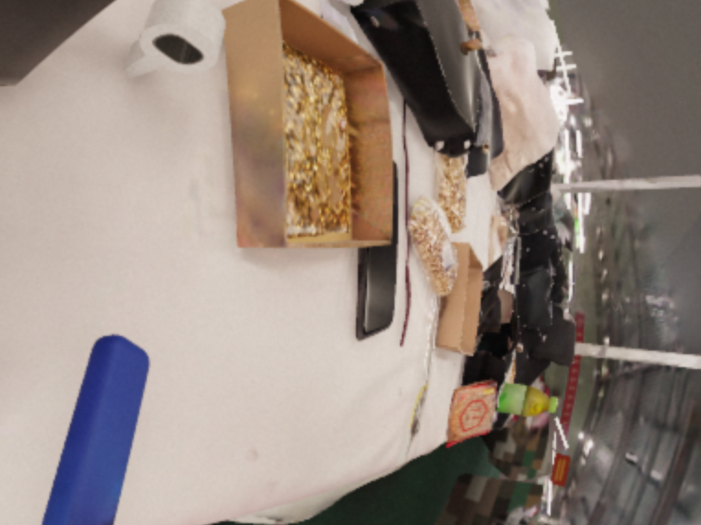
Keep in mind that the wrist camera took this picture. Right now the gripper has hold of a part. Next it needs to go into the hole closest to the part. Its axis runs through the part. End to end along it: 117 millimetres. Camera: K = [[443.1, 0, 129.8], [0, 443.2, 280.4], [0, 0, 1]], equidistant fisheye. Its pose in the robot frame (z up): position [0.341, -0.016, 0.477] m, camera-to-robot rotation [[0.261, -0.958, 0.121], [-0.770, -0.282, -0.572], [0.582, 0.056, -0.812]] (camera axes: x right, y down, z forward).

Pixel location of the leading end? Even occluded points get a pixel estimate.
(124, 342)
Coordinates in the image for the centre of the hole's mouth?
(178, 49)
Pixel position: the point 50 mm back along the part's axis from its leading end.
(85, 491)
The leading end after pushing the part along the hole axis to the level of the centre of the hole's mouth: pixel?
(203, 46)
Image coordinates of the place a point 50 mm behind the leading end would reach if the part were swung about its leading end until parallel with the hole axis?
(85, 483)
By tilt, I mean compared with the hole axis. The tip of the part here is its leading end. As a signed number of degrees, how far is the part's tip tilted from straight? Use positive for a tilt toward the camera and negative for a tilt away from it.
-29°
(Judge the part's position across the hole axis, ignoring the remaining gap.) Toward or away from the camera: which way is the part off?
Toward the camera
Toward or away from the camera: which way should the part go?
Away from the camera
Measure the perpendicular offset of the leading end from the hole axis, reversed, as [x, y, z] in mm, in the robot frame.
[0.0, 3.7, -10.9]
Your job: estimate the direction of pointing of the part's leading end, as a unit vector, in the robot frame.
[0.88, -0.27, -0.39]
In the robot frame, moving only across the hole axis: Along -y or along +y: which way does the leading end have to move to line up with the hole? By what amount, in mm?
+y, 3.7 mm
